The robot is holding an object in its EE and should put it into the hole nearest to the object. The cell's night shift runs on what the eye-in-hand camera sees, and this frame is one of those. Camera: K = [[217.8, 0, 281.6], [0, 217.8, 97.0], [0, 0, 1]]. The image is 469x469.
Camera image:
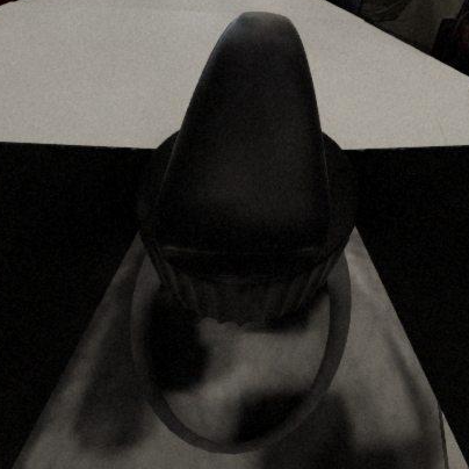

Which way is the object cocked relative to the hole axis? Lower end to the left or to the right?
right
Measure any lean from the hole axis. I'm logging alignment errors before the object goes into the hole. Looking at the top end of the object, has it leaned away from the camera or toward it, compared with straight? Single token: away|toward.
away
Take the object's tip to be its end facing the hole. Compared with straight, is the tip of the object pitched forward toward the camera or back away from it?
The tip is pitched forward toward the camera.
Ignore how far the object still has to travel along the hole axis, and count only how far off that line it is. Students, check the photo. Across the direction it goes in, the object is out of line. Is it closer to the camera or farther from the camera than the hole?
Farther
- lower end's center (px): [252, 203]
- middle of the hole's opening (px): [250, 261]
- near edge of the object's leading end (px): [236, 327]
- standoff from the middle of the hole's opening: 10.2 mm
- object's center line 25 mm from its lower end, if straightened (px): [257, 161]
